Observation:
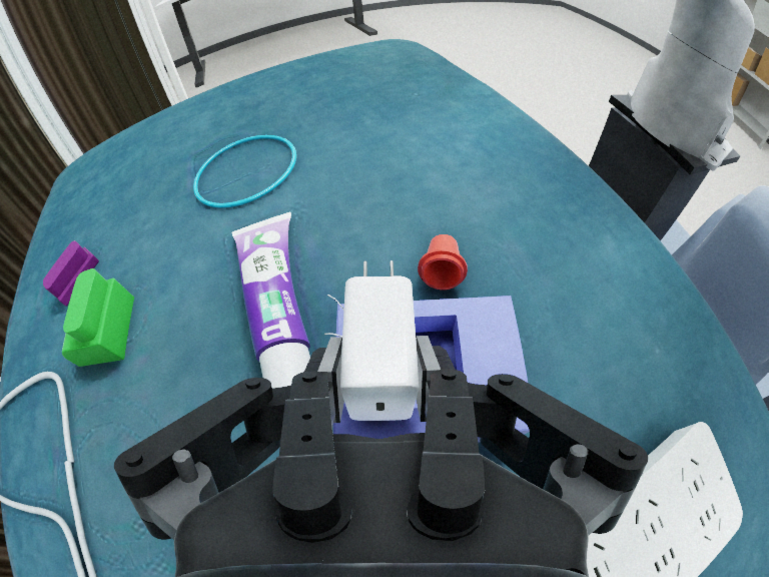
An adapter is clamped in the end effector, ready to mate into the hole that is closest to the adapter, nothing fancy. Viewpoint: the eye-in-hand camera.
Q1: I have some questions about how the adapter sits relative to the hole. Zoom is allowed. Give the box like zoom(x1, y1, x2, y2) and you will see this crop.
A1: zoom(290, 270, 540, 520)
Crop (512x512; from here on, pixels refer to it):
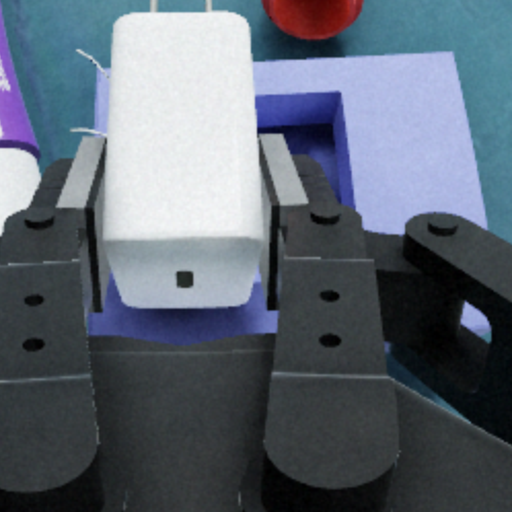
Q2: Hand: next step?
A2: Swing the adapter's tail end 3° to the left and 5° nearer to the camera, pivoting on its lower end. Move the adapter 28 mm to the right and 10 mm further from the camera. Then guide it straight in.
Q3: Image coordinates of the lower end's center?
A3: [184, 212]
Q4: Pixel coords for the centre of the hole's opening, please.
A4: [293, 182]
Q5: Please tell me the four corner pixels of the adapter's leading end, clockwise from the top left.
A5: [135, 125], [232, 124], [240, 307], [131, 309]
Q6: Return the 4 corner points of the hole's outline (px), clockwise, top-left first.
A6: [229, 96], [341, 90], [362, 275], [238, 283]
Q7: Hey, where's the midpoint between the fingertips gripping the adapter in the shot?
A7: [183, 188]
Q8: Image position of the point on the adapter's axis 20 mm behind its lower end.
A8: [183, 178]
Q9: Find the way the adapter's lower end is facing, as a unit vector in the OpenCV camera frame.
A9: [0.00, 0.59, 0.81]
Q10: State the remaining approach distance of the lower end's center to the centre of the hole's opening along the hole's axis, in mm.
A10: 5 mm
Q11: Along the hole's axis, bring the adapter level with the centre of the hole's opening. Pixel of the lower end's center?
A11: [185, 217]
